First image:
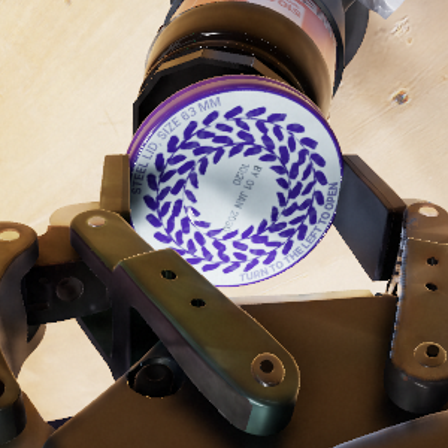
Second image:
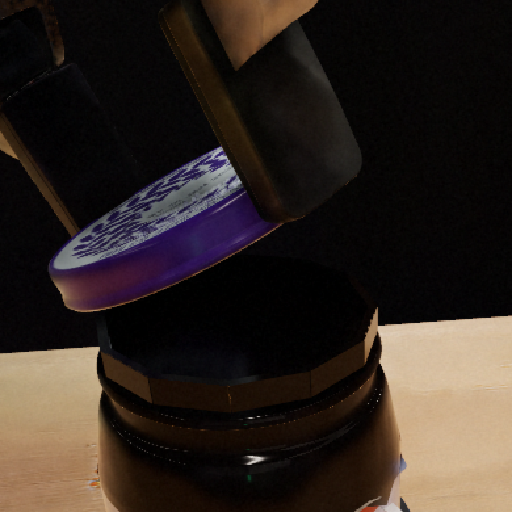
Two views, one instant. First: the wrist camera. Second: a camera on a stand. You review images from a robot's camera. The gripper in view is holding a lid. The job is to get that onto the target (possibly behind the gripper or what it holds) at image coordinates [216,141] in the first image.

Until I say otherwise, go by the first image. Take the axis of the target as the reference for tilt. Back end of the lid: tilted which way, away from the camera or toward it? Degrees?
Toward the camera, 17.4°

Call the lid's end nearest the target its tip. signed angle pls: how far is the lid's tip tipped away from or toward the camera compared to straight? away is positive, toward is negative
+17.4°

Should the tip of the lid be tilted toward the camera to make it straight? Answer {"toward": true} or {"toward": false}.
{"toward": true}

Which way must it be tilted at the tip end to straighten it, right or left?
right

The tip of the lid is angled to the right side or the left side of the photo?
It is angled to the left side.

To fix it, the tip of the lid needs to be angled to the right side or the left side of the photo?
It needs to be angled to the right side.

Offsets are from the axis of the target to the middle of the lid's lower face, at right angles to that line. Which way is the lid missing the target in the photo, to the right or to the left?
It's missing it to the right.

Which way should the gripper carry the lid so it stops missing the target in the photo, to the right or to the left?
It should carry it to the left.
